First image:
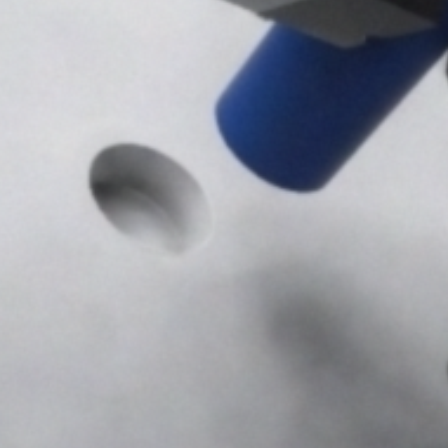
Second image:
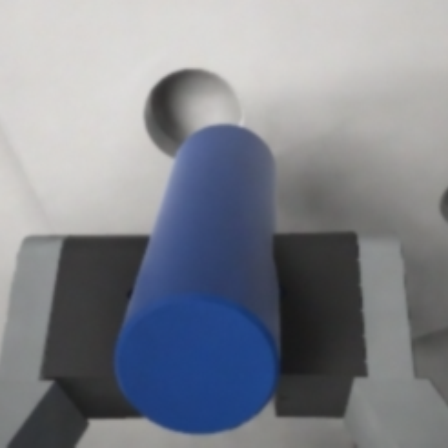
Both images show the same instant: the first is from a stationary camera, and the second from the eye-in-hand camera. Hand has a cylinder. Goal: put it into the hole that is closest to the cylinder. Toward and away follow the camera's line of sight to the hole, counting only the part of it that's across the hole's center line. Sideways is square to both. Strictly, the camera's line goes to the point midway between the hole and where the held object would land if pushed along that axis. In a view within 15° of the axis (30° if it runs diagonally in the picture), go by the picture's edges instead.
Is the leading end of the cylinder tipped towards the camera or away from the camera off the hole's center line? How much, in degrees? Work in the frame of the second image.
0.0°
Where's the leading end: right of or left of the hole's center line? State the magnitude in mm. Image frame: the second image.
Right, 7 mm
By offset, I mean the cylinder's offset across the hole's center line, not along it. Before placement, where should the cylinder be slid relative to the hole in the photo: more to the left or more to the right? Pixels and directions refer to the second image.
It should be slid more to the left.
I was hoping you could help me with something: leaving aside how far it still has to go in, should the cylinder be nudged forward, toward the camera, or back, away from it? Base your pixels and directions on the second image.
forward
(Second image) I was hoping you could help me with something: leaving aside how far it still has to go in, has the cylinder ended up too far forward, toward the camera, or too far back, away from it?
back
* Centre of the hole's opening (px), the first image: (153, 196)
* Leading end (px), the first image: (273, 140)
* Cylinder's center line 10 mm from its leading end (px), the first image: (322, 80)
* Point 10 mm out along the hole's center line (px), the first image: (193, 143)
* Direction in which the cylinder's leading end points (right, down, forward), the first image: [-0.53, 0.59, 0.61]
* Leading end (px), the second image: (225, 172)
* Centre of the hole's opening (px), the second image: (193, 117)
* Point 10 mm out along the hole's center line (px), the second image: (188, 136)
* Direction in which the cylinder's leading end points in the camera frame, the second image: [0.03, -0.31, 0.95]
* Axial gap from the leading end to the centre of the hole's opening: 17 mm
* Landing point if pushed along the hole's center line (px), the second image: (230, 134)
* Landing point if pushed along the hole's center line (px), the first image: (199, 229)
